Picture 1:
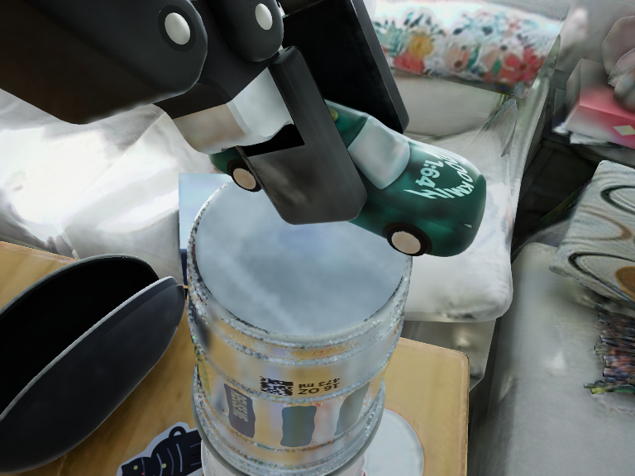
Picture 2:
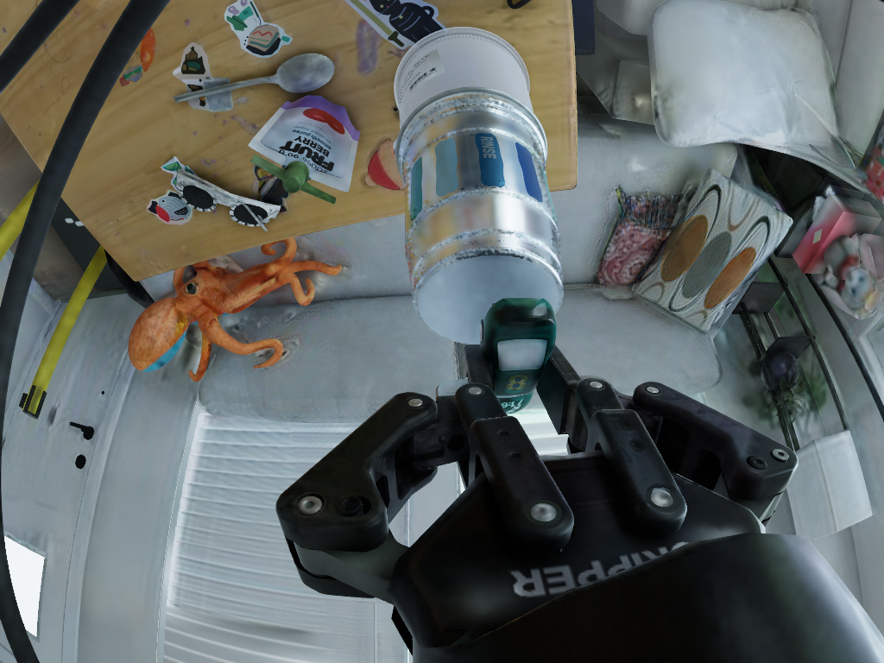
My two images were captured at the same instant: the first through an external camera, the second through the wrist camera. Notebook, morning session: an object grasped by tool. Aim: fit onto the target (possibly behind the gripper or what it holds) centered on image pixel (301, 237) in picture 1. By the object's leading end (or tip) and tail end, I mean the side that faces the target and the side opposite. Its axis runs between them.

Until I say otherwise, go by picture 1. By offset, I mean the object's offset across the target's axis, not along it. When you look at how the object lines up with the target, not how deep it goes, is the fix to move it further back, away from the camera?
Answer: No

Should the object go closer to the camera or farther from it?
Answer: Closer

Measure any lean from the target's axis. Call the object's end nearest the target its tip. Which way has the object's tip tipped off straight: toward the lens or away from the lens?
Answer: Toward the lens, by 2°.

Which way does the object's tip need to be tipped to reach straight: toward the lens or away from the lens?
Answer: Away from the lens, by 2°.
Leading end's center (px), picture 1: x=339, y=185
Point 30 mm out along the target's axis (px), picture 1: x=307, y=163
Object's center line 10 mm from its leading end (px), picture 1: x=343, y=156
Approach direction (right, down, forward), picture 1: [-0.07, 0.60, 0.80]
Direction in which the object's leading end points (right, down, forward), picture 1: [-0.06, 0.62, 0.78]
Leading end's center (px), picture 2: x=507, y=352
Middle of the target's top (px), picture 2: x=489, y=305
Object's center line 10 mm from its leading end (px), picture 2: x=510, y=372
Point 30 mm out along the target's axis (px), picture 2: x=495, y=365
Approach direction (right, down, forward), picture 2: [-0.01, -0.82, 0.58]
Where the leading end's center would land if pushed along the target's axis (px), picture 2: x=502, y=315
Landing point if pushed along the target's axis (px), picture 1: x=332, y=230

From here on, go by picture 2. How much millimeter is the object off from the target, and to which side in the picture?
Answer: 5 mm to the right

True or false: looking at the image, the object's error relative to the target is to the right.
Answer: True
